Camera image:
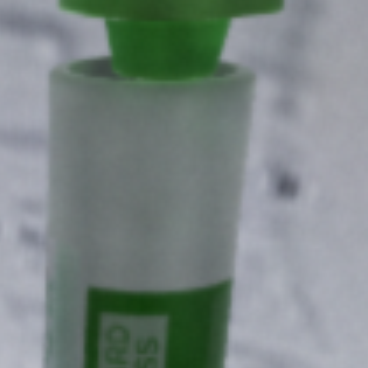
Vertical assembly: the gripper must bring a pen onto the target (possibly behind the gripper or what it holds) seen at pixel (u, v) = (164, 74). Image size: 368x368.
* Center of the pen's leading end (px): [151, 67]
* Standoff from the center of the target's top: 0.4 mm
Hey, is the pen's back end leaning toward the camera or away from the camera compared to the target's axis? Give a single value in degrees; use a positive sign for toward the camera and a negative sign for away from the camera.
+0.2
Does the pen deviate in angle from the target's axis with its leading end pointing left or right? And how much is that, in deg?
Right, 0.1 degrees
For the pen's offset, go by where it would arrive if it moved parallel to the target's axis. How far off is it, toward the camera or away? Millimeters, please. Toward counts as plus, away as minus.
-6.7 mm
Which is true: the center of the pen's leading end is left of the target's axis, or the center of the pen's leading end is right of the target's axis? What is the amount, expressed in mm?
Left, 1.1 mm
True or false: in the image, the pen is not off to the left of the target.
False
